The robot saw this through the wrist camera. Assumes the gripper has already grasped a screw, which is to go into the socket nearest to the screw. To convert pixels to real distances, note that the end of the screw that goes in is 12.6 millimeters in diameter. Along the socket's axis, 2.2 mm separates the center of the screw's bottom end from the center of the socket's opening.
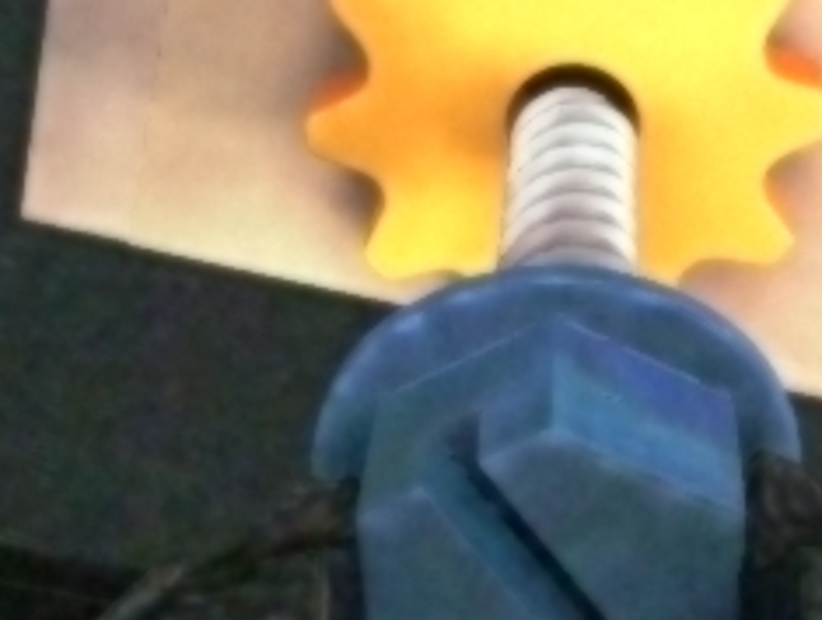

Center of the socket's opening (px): [572, 126]
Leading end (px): [567, 134]
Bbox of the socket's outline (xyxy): [506, 64, 638, 186]
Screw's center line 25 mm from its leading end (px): [559, 282]
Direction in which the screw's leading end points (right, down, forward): [-0.03, -0.48, 0.88]
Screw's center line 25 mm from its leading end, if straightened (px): [561, 258]
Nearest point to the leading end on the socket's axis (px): [572, 135]
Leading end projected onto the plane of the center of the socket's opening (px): [567, 125]

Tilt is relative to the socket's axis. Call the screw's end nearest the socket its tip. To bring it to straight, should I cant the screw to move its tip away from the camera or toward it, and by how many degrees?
Tip away from the camera, 6°

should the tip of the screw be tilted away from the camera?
yes

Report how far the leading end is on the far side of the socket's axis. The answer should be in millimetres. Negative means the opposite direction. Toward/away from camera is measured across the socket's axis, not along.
-0.1
